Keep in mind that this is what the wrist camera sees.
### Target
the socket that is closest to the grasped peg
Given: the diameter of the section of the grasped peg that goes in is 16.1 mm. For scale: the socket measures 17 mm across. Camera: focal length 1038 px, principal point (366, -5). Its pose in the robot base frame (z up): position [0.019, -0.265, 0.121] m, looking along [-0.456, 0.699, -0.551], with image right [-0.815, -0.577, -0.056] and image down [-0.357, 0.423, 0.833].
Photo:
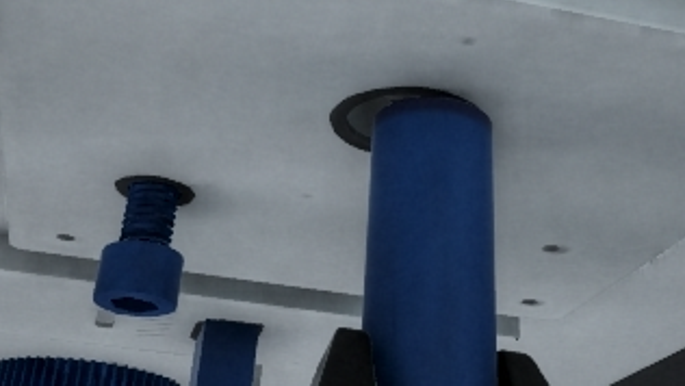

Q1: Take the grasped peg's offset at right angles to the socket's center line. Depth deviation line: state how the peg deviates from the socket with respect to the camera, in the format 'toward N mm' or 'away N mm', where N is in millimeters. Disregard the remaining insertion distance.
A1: toward 3 mm
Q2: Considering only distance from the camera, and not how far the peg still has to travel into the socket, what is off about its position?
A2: It is too close to the camera
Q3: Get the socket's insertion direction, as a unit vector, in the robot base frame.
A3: [0.00, 0.00, -1.00]
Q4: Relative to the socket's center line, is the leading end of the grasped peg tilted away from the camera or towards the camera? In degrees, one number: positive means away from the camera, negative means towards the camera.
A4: 0
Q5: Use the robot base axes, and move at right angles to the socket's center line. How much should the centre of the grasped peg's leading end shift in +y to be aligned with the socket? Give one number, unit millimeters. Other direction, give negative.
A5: 5
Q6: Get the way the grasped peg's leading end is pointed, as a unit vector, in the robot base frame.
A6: [0.00, 0.01, -1.00]
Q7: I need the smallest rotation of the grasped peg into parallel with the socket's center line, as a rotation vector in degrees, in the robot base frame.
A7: [0, 0, 0]
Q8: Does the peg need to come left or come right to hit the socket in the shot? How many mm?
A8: Left, 3 mm
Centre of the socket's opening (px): (408, 124)
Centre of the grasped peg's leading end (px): (432, 122)
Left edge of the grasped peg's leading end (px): (372, 120)
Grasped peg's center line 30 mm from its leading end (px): (428, 349)
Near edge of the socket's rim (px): (408, 95)
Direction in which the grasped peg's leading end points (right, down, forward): [0.05, -0.83, 0.56]
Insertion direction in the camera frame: [0.06, -0.83, 0.55]
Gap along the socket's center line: 1 mm
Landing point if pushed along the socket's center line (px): (432, 114)
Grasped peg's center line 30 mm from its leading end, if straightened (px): (427, 350)
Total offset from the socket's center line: 5 mm
